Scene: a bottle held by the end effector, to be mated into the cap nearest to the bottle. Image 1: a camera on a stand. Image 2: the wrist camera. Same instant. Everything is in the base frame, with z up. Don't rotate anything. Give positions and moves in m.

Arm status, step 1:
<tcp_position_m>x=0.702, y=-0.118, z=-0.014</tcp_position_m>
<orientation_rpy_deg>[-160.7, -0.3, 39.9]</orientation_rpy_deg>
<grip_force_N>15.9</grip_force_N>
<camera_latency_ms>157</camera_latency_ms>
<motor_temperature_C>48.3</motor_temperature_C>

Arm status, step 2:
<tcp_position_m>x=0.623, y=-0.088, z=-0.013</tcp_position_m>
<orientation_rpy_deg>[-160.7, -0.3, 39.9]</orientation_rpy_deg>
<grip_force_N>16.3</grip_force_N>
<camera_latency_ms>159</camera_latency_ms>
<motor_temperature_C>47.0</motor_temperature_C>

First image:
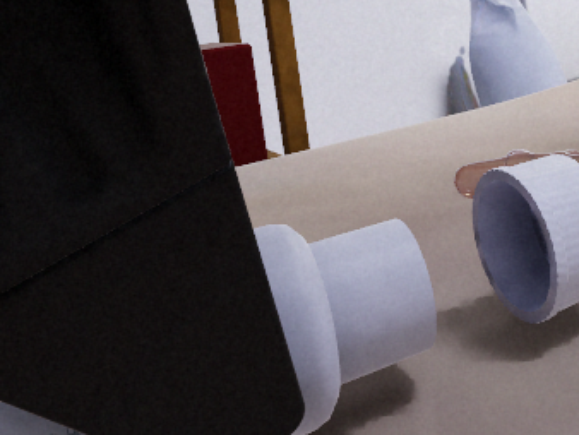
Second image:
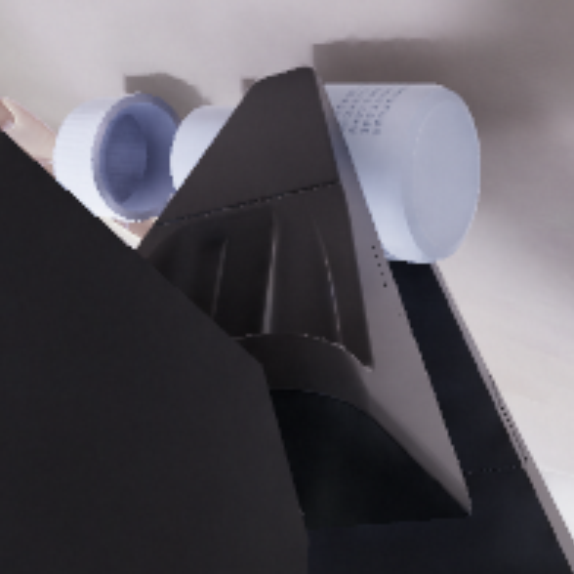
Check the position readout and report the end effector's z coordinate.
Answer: -0.013 m
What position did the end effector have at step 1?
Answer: x=0.702, y=-0.118, z=-0.014
